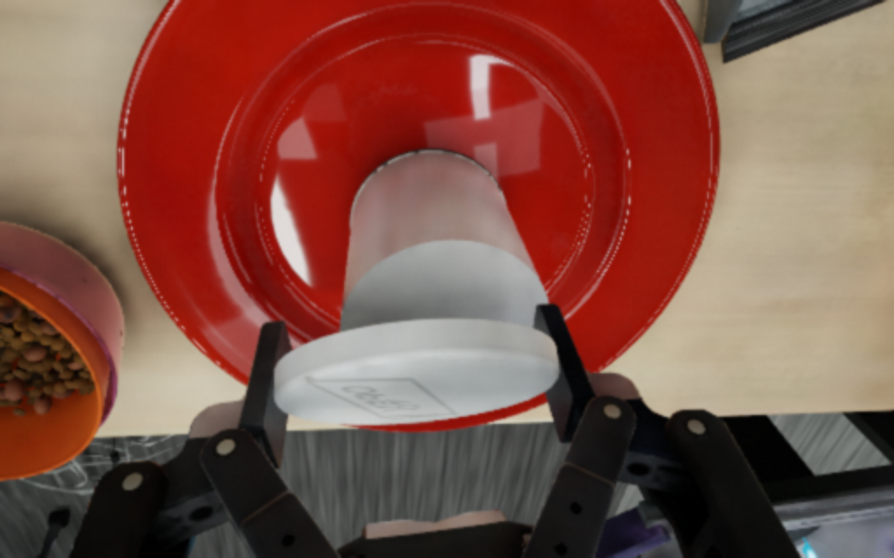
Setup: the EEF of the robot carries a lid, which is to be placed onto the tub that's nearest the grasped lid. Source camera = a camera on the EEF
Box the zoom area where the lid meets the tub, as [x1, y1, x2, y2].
[190, 38, 710, 558]
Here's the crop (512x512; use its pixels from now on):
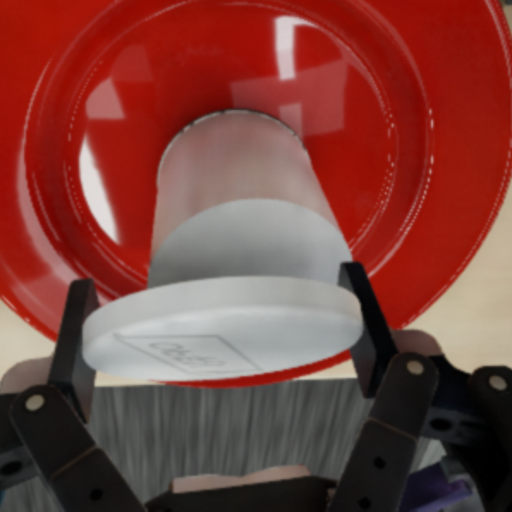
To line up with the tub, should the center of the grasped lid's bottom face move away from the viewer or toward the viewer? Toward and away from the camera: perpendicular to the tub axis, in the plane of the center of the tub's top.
Away
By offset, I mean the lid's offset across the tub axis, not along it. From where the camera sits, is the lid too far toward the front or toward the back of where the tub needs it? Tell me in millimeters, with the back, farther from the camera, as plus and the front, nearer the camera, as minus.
-12 mm
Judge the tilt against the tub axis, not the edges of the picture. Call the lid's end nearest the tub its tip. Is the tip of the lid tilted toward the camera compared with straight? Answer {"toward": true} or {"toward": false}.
{"toward": true}
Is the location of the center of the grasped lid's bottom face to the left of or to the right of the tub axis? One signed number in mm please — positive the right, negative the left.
-10
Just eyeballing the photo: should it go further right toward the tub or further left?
It should go further right.
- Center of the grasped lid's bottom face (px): (224, 324)
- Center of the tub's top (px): (252, 289)
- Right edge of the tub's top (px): (355, 275)
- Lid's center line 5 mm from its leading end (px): (225, 340)
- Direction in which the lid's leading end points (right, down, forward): [-0.10, -0.90, 0.42]
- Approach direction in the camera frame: [-0.11, -0.54, 0.83]
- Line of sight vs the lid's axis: 74°
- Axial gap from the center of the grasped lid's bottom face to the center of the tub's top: 29 mm
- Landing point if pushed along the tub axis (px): (219, 266)
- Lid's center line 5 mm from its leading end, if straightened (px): (225, 335)
